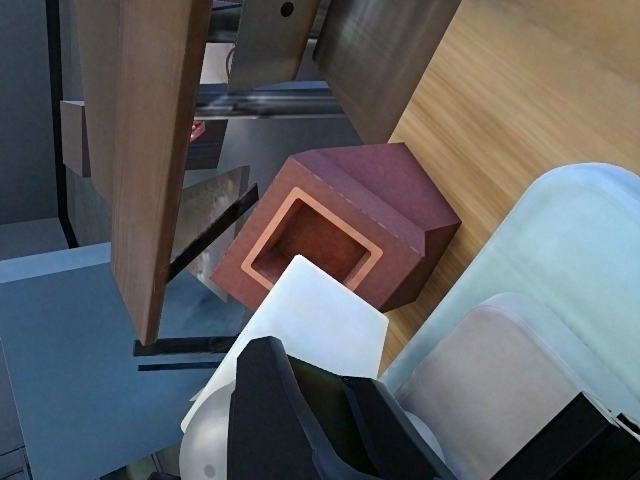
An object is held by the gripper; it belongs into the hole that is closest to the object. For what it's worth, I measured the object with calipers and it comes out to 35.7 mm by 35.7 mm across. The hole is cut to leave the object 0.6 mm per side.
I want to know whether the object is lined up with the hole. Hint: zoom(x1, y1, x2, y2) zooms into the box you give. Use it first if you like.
zoom(210, 80, 530, 400)
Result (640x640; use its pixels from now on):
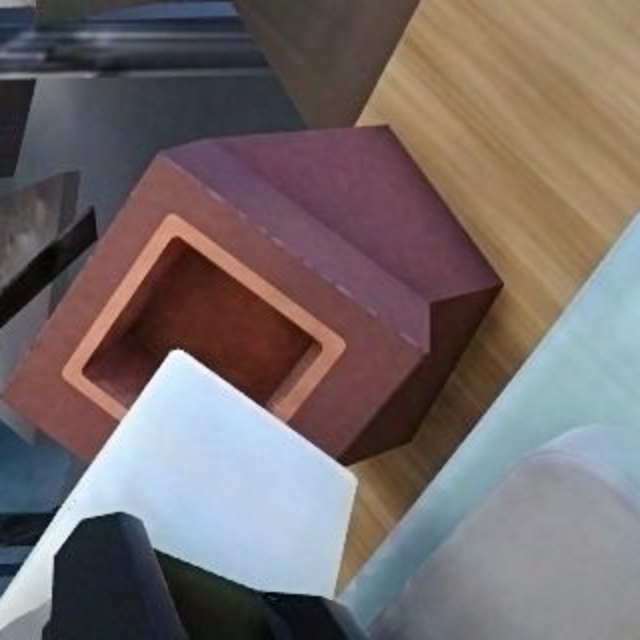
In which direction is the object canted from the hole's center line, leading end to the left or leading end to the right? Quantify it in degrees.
4° left
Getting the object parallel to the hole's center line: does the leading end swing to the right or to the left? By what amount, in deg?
4° right
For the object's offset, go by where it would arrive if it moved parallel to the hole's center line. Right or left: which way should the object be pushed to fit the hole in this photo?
It should be pushed to the left.
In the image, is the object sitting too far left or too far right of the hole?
Right
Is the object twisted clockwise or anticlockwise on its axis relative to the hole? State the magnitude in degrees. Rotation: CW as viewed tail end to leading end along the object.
1° anticlockwise
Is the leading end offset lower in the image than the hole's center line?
yes
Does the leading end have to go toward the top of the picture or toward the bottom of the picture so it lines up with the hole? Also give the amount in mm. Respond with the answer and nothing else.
10 mm up
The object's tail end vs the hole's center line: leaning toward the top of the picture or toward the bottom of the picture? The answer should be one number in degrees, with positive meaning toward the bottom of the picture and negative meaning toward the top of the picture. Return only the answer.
-5
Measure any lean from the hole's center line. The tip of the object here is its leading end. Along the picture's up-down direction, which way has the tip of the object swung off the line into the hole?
Downward
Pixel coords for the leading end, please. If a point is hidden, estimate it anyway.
[205, 494]
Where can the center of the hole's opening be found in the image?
[198, 360]
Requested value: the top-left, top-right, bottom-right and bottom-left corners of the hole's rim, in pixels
[174, 233], [326, 346], [220, 480], [78, 373]
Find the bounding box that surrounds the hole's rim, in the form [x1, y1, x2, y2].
[78, 233, 326, 480]
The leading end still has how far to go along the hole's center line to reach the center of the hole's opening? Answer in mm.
38 mm
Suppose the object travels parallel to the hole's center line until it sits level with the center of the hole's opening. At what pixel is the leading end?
[249, 413]
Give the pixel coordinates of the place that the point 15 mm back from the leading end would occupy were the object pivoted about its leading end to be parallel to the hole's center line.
[182, 537]
